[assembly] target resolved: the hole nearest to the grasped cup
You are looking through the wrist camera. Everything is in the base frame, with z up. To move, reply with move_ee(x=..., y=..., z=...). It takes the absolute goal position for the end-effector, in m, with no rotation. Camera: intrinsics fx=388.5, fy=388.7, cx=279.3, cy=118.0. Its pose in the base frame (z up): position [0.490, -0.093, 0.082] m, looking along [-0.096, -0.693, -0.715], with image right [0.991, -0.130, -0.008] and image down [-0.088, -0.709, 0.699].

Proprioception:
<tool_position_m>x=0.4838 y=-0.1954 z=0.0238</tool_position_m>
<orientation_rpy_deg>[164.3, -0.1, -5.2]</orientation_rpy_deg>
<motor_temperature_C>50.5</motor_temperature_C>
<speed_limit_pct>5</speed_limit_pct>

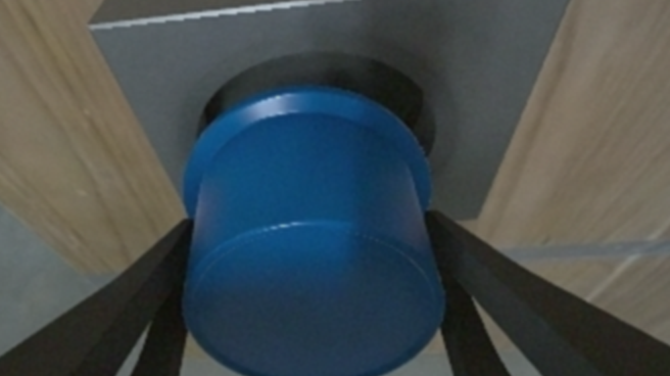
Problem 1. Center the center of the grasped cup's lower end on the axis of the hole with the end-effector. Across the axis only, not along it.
move_ee(x=0.4883, y=-0.1883, z=0.0238)
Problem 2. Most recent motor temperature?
50.5 C
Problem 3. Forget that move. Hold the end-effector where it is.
move_ee(x=0.4838, y=-0.1954, z=0.0238)
